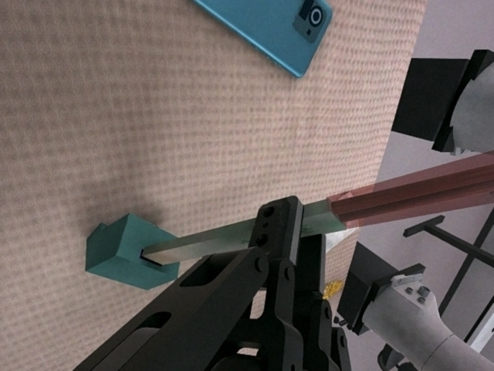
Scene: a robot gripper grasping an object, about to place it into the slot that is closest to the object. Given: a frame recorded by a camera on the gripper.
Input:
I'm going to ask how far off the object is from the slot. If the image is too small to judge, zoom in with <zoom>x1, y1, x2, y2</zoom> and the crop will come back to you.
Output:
<zoom>120, 200, 220, 300</zoom>
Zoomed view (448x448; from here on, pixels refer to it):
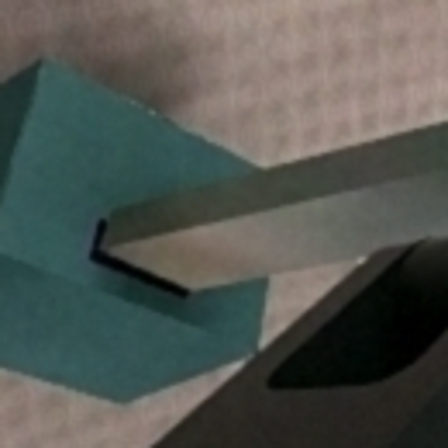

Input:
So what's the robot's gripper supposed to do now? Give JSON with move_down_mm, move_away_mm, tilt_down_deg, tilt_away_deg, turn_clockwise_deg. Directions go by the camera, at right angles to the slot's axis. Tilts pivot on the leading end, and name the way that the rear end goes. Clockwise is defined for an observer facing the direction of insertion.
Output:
{"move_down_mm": 0.7, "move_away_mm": -0.6, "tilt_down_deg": -7, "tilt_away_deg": 7, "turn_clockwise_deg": -1}

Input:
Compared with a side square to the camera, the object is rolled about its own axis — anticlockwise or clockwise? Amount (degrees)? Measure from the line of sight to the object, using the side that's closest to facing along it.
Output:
31° clockwise

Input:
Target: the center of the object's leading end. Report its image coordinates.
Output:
[153, 250]

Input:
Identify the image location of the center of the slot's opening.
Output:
[143, 259]

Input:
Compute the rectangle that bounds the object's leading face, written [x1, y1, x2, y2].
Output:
[97, 209, 205, 290]

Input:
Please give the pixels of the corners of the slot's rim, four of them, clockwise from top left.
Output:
[99, 217], [194, 257], [186, 299], [88, 260]

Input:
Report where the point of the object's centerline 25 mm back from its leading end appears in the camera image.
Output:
[237, 231]

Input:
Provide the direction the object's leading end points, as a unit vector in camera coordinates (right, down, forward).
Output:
[-0.79, 0.28, 0.54]

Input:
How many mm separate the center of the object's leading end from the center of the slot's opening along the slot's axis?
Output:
2.5 mm

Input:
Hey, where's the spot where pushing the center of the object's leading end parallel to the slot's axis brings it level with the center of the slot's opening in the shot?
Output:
[144, 254]
